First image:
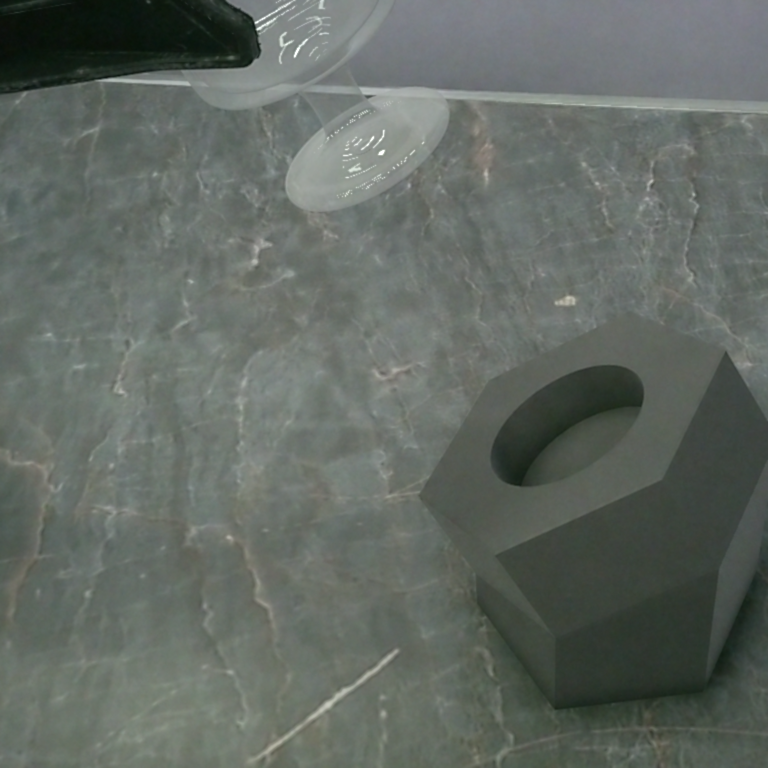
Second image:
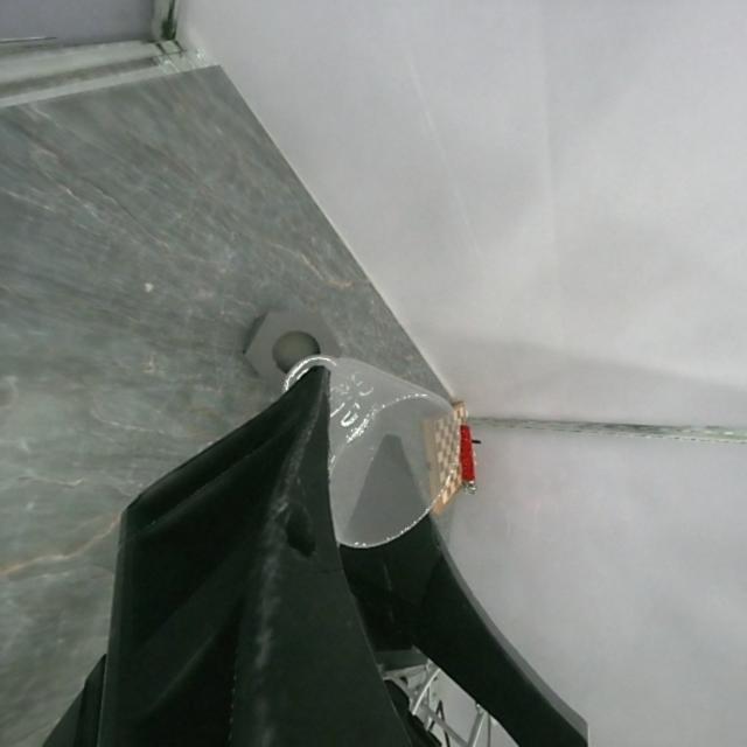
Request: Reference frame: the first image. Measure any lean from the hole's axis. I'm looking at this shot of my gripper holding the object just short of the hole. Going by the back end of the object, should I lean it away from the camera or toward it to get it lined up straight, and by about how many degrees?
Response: Away from the camera, 6°
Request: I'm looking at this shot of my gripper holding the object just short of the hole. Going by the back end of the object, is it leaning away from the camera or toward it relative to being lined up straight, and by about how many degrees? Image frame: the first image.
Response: Toward the camera, 6°
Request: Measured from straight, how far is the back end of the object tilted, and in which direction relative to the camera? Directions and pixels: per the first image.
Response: 6°, toward the camera
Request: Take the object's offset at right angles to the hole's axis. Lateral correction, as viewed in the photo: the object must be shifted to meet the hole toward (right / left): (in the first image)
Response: Right
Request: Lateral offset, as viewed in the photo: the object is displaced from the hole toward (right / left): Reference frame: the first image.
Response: Left
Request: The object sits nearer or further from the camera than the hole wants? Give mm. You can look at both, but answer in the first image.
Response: Nearer, 5.1 mm.
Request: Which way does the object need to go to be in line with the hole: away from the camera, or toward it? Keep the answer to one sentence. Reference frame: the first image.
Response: It needs to go away from the camera.
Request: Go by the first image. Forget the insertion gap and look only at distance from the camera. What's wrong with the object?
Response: Too close to the camera.
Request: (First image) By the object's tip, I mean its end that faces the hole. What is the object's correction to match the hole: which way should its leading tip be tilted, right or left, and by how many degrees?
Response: Right, 2 degrees
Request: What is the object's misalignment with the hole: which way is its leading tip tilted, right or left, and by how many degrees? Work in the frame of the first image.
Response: Left, 2 degrees
